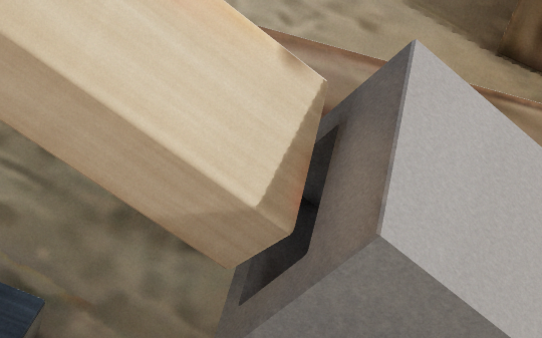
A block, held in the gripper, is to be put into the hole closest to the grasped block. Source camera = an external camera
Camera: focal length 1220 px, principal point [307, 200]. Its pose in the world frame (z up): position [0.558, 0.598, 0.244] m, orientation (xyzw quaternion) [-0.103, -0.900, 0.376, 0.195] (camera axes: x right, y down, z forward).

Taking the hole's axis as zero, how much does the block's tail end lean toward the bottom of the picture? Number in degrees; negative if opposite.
2
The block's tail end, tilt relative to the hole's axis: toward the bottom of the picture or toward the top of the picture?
Down
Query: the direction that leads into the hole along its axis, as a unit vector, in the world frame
[-0.79, 0.45, -0.41]
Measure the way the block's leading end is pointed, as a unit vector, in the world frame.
[-0.82, 0.34, -0.45]
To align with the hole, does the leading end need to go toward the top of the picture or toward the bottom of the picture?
Down
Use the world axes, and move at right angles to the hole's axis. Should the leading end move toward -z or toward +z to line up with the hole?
-z
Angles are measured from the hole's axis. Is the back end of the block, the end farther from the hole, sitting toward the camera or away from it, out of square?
Toward the camera
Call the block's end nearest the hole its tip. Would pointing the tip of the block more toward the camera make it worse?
No
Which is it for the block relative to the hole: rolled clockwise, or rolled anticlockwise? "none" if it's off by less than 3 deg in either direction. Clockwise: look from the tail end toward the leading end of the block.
Clockwise
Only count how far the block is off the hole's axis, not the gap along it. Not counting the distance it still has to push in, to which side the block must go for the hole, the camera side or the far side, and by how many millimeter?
To the camera side, 2.0 mm.
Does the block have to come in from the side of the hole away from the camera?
Yes
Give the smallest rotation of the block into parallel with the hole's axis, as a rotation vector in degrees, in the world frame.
[3, 1, -6]
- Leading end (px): [281, 175]
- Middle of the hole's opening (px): [290, 211]
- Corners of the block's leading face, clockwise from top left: [268, 124], [331, 81], [295, 234], [228, 273]
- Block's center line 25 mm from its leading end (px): [197, 114]
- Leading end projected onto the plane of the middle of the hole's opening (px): [302, 191]
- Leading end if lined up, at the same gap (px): [269, 195]
